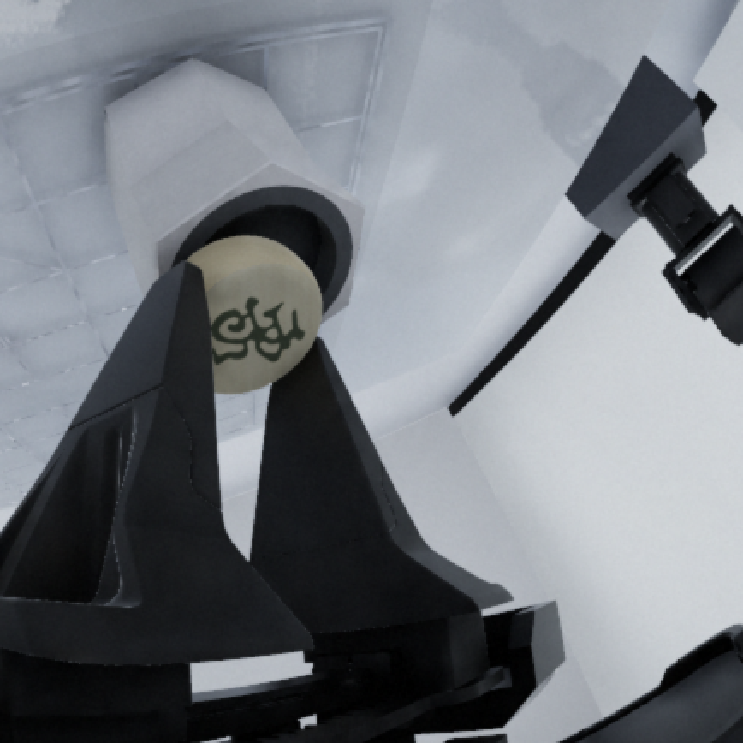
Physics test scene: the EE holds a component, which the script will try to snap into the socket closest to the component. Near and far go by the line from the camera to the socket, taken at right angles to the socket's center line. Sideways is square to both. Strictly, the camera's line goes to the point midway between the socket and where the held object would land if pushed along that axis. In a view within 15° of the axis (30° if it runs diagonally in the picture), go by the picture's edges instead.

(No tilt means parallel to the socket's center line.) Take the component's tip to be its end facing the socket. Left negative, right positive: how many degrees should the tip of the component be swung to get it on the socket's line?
4°
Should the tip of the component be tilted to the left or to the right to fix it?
The tip should be tilted to the right.
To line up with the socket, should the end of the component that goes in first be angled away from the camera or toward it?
toward
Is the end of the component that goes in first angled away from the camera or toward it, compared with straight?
away
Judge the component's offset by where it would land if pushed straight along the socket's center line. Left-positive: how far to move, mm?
-9.8 mm
